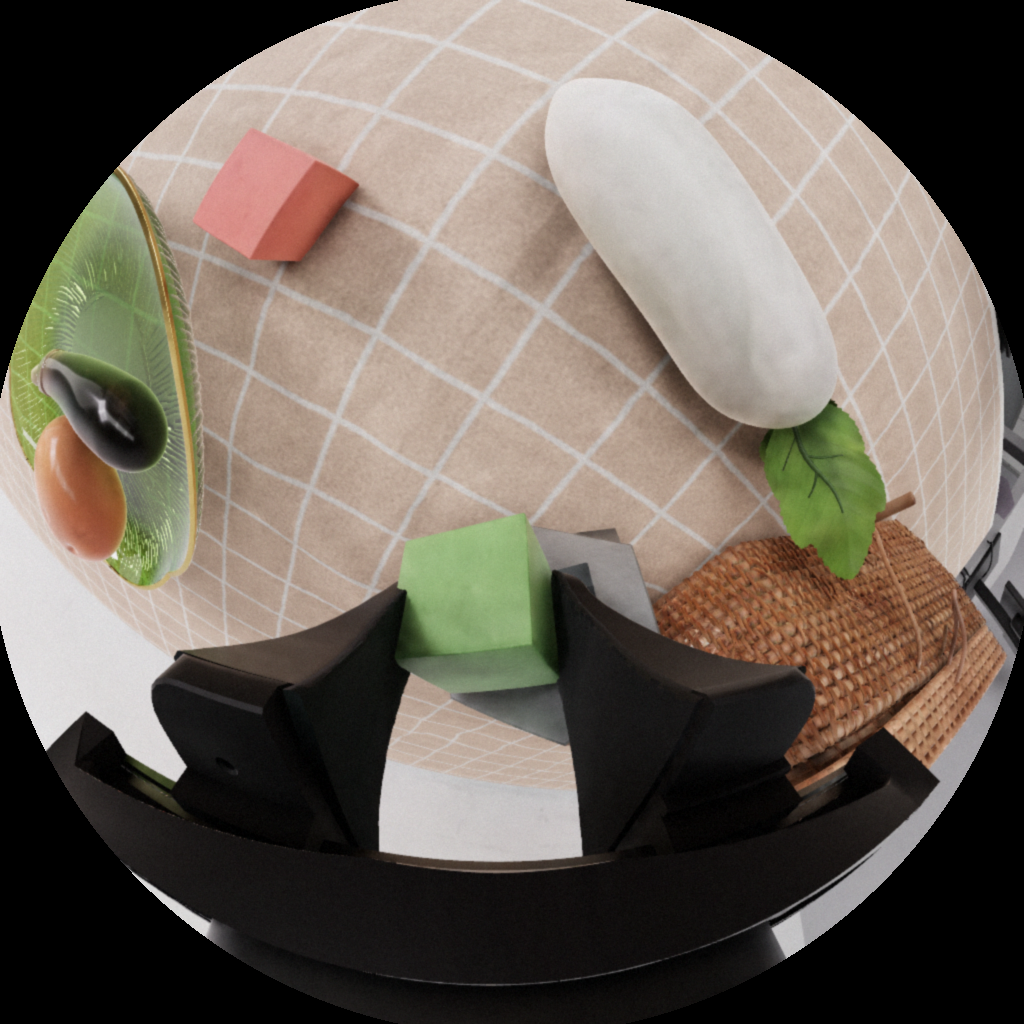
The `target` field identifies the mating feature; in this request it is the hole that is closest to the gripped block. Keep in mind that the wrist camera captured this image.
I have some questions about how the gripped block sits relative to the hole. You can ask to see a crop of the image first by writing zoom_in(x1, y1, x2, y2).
zoom_in(360, 530, 640, 810)
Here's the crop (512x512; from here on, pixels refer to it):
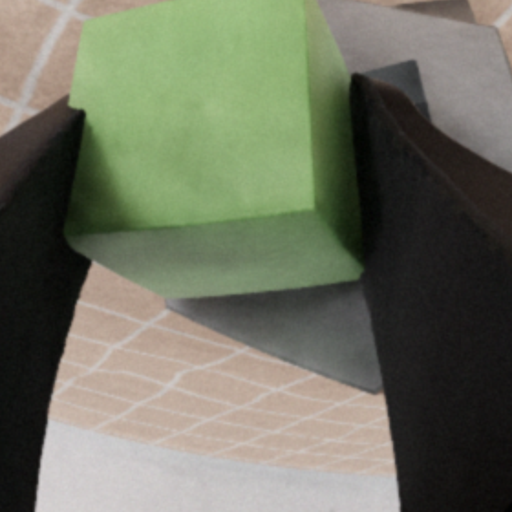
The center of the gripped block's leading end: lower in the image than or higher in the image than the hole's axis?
Lower
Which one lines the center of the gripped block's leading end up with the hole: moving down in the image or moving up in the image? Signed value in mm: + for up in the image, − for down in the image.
+6
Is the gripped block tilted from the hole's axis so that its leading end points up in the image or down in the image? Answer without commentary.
Down
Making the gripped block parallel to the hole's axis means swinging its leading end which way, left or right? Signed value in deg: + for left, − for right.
+1
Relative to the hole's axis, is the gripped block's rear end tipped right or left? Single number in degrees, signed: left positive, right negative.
+1
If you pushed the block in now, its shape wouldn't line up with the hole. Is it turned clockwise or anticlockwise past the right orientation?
It's turned clockwise past it.
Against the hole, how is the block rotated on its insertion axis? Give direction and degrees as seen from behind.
Clockwise 3°
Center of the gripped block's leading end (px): (264, 195)
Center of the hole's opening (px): (337, 170)
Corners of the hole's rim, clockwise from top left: (232, 104), (415, 58), (460, 242), (250, 284)
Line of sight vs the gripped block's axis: 28°
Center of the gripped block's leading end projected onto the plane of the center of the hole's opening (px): (280, 209)
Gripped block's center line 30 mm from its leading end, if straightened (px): (192, 130)
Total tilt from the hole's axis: 5°
